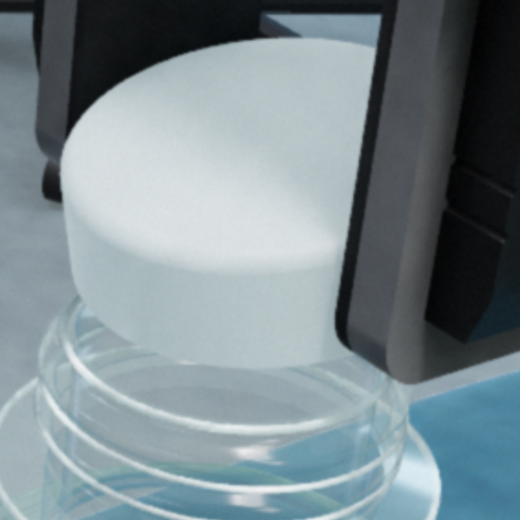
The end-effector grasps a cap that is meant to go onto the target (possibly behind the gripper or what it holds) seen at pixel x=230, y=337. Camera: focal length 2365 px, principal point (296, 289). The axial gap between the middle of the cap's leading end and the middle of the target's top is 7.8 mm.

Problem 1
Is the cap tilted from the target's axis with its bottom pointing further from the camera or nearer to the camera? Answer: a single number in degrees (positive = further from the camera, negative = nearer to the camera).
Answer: 8
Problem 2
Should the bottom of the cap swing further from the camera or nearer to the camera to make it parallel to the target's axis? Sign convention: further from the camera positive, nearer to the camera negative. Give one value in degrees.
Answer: -8
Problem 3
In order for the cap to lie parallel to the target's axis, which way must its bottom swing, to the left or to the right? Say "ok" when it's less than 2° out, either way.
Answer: Left
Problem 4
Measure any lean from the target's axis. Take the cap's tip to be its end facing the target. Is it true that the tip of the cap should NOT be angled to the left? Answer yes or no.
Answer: no
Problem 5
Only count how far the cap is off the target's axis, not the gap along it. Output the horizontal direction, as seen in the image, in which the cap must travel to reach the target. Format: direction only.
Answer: left
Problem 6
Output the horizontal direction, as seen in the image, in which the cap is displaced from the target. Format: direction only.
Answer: right
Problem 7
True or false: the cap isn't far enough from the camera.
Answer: False
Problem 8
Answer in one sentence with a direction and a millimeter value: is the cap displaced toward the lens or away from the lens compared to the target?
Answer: It is displaced 5.4 mm away from the lens.
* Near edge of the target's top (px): (217, 427)
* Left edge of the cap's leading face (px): (73, 248)
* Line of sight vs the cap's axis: 55°
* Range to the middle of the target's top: 22.3 cm
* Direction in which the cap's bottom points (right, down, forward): [0.07, 0.81, 0.59]
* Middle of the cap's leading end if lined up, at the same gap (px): (238, 265)
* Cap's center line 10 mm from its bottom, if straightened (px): (289, 147)
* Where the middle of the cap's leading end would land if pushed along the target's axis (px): (267, 313)
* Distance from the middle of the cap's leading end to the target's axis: 6.3 mm
